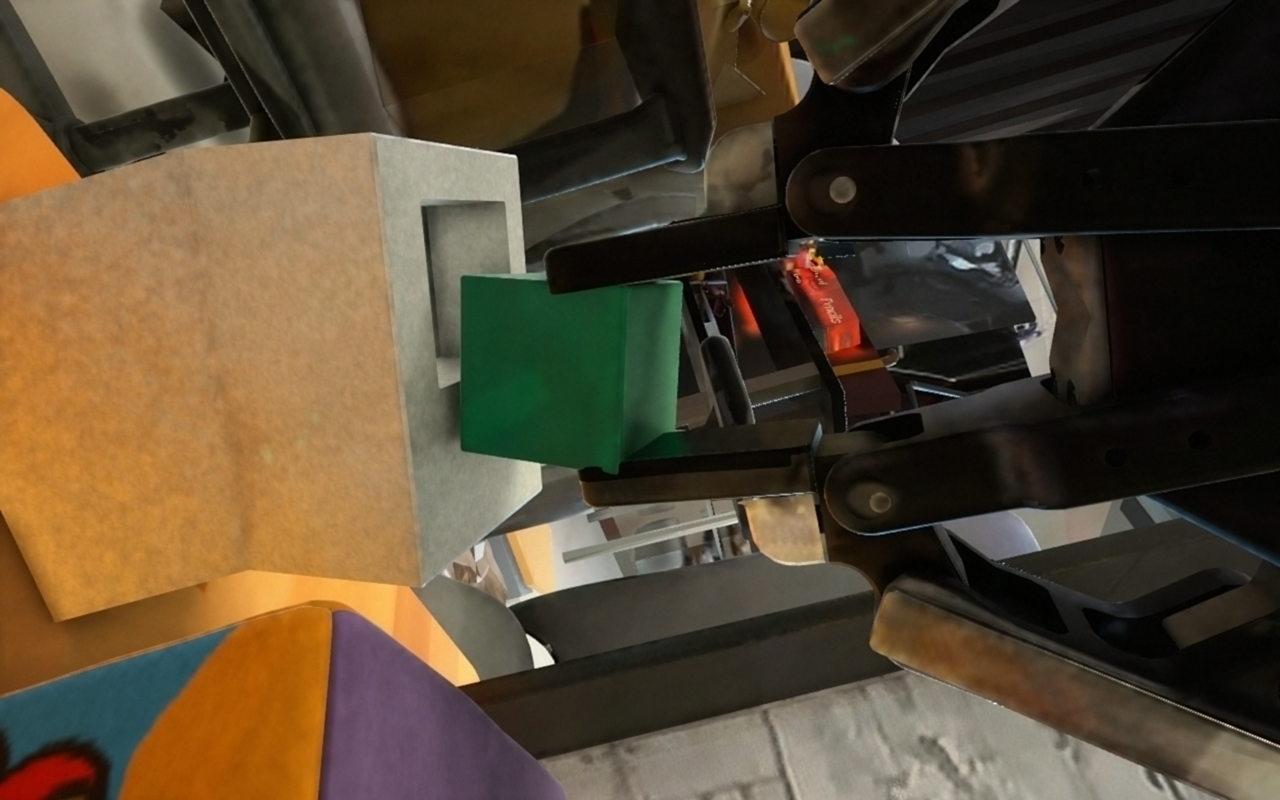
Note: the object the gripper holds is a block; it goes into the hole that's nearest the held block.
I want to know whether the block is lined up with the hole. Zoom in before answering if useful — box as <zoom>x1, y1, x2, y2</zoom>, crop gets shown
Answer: <zoom>150, 80, 790, 720</zoom>
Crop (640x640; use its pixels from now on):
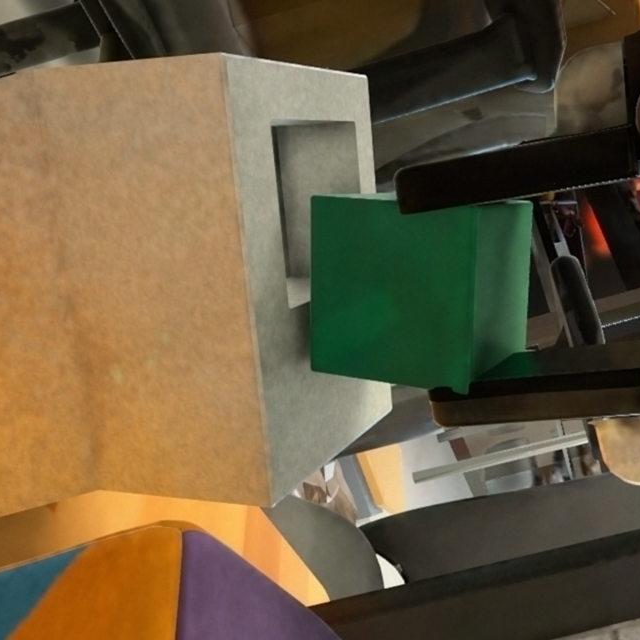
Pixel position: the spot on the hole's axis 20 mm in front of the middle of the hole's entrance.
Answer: (427,205)
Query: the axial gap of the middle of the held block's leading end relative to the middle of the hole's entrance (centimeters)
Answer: 0.47
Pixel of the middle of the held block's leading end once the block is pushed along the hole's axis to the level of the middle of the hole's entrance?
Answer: (330,275)
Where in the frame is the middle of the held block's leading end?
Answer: (353,275)
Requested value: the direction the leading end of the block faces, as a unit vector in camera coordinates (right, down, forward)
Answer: [-0.94, -0.10, 0.33]
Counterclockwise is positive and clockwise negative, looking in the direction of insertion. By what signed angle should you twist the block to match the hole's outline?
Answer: +3.4°
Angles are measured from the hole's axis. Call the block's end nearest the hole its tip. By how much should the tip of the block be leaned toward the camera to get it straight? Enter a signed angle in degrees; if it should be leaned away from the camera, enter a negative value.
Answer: 3.2°
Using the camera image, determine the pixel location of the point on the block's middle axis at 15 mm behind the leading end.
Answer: (428,282)
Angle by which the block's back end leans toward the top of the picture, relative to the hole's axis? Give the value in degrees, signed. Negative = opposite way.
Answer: -4.4
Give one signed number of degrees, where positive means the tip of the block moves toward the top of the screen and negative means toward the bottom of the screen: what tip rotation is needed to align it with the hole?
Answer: -4.4
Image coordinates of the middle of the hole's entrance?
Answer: (324,207)
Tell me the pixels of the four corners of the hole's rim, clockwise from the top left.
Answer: (269,118), (355,121), (367,277), (289,309)
